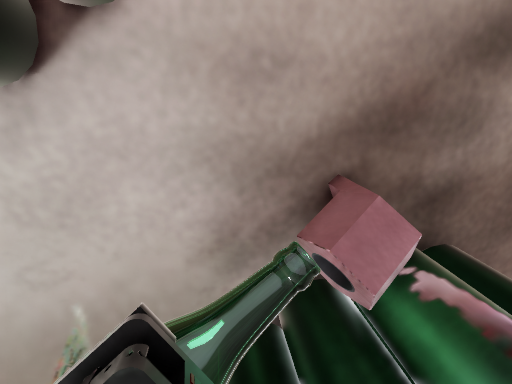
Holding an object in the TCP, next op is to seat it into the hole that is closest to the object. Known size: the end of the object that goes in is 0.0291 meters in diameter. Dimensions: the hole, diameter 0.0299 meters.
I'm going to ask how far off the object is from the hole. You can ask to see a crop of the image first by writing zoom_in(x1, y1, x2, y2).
zoom_in(140, 134, 390, 384)
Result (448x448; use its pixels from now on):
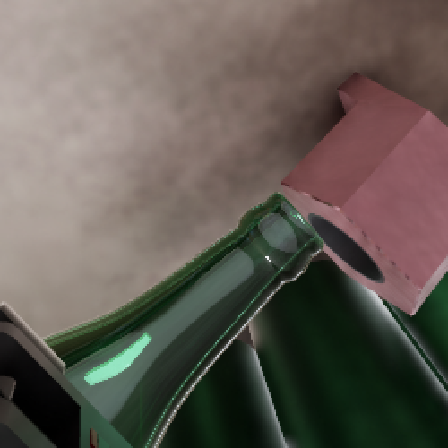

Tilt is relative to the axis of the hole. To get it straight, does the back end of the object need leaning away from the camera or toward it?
Toward the camera

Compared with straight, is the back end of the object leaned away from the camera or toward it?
Away from the camera

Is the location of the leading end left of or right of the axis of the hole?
Left

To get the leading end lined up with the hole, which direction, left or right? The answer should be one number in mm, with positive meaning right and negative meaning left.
17.7

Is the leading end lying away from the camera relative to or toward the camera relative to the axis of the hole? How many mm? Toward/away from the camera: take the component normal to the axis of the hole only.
Can't tell exactly from this view: somewhere between 3.0 mm toward and 8.0 mm away. I'd look again from closer, or from another side.

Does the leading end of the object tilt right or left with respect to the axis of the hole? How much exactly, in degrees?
Right, 6°

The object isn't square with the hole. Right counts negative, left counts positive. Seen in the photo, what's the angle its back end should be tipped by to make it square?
-6°

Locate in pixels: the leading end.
(300, 217)

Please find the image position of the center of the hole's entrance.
(343, 247)

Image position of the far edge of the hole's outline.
(335, 253)

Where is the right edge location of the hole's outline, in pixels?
(379, 280)

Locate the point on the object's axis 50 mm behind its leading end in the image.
(197, 309)

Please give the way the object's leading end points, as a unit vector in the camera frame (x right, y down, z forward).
[0.76, -0.65, 0.07]

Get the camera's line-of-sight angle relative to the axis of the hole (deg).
76°

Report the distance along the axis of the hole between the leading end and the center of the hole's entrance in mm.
2.6 mm

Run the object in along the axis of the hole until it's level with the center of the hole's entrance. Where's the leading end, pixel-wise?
(305, 212)
